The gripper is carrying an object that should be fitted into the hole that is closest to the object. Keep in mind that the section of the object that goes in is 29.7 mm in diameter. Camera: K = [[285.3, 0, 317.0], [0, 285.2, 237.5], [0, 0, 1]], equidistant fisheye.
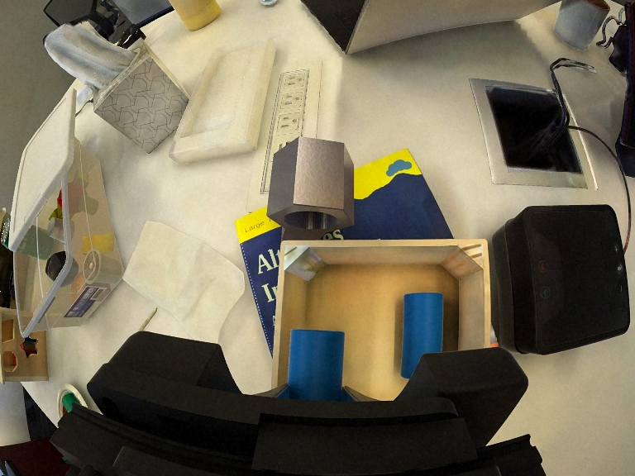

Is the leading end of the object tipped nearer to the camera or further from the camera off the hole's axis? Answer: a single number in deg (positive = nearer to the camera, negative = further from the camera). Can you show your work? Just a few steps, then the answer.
If it were straight, the object would be seen about 93° from end-on
It's seen about 89° from end-on
Its tail end leans 93 - 89 = 4° nearer to the camera, so its leading end points further from the camera
Answer: -4
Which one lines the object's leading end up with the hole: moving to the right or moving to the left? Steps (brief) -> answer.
Leading end at [317, 330], hole at [311, 221]
Gap along the axis ≈ 63.8 mm
Pushed straight in, it lands at [322, 218]
Its miss has a component of 11.5 px to the right
Scale that way ≈ 1.69 px/mm
Offset = 11.5 / 1.69 = 6.8 mm
Answer: Left
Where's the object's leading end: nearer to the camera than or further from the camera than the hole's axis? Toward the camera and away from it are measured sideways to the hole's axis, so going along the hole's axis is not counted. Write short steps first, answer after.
Leading end at [317, 330], hole at [311, 221]
Gap along the axis ≈ 63.8 mm
Pushed straight in, it lands at [322, 218]
Its miss has a component of 2.8 px nearer to the camera
Scale that way ≈ 0.55 px/mm
Offset = 2.8 / 0.55 = 5.1 mm
Answer: Nearer
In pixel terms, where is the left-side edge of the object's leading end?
[290, 328]
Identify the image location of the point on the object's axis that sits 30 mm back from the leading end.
[314, 384]
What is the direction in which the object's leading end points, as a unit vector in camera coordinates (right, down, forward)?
[0.05, -0.94, 0.33]
